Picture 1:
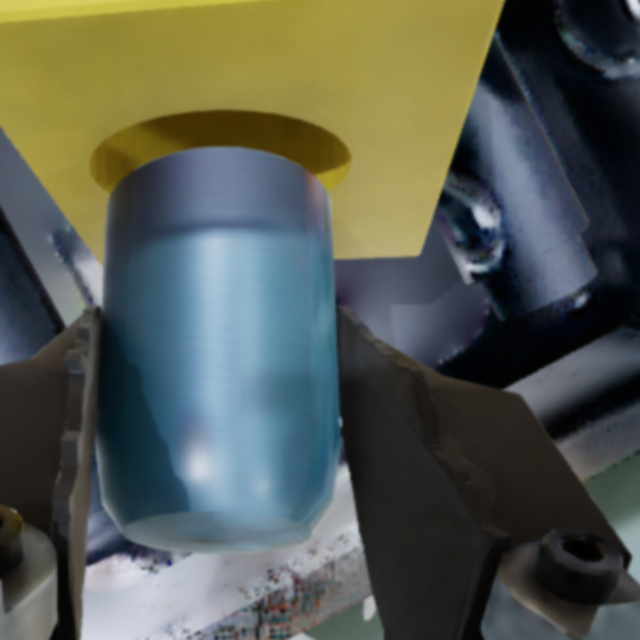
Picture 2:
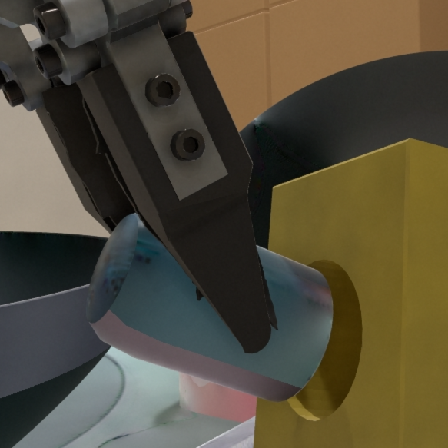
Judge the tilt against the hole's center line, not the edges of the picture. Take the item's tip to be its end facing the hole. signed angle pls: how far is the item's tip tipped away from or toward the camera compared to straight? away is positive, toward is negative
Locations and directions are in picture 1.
+11°

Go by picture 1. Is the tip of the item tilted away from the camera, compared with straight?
Yes

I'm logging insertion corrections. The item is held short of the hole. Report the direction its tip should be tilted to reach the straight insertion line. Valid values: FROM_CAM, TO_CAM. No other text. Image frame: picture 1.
TO_CAM
